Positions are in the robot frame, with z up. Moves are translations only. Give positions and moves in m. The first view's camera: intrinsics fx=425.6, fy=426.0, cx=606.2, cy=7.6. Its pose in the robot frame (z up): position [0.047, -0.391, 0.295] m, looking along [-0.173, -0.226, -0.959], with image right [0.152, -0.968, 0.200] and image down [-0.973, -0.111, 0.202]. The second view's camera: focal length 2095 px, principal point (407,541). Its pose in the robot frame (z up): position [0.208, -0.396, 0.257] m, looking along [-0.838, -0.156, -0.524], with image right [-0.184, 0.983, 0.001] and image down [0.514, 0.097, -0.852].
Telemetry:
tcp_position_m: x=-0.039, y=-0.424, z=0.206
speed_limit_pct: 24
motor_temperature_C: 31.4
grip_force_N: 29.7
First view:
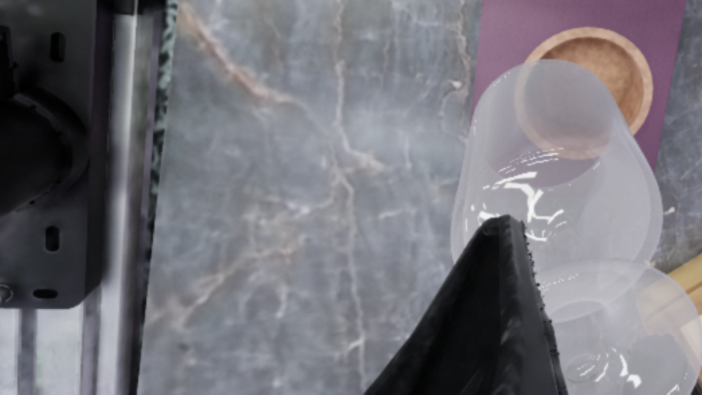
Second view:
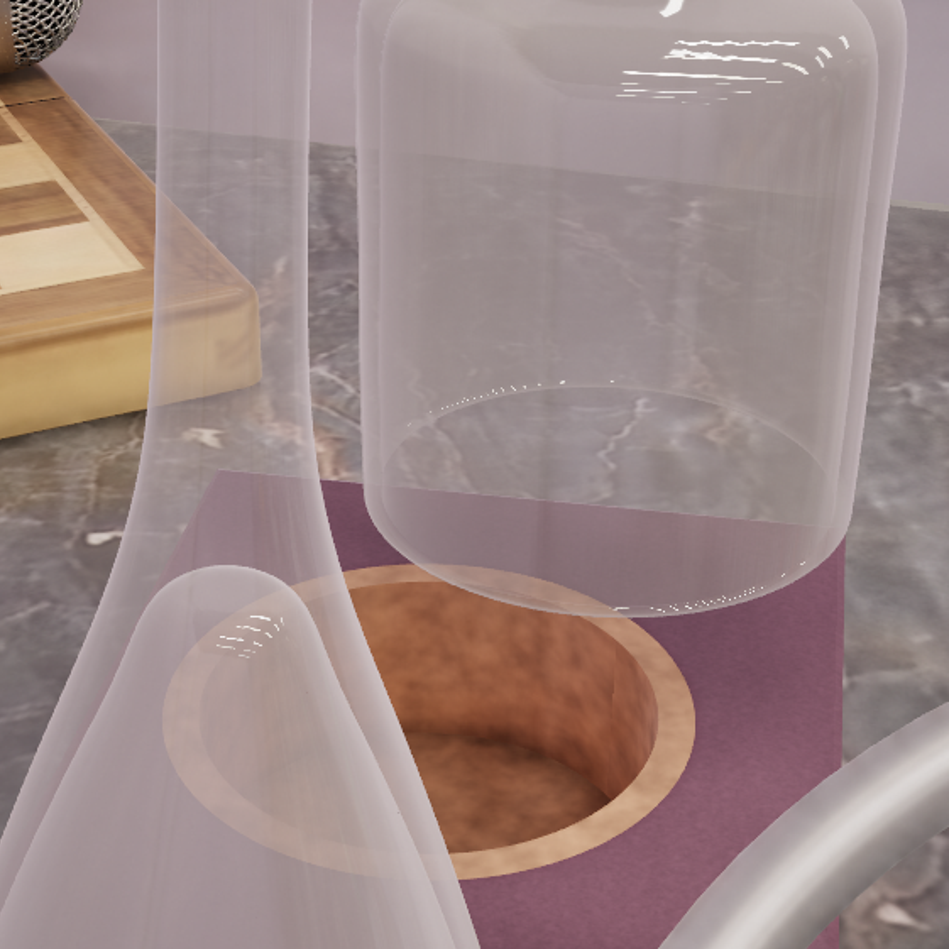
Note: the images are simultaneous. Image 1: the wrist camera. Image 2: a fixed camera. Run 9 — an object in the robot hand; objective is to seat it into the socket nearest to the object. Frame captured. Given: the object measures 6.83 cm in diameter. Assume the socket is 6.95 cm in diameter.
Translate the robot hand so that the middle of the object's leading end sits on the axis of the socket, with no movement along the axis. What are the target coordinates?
x=-0.038, y=-0.449, z=0.206
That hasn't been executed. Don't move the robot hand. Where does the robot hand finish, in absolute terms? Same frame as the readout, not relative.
x=-0.039, y=-0.424, z=0.206
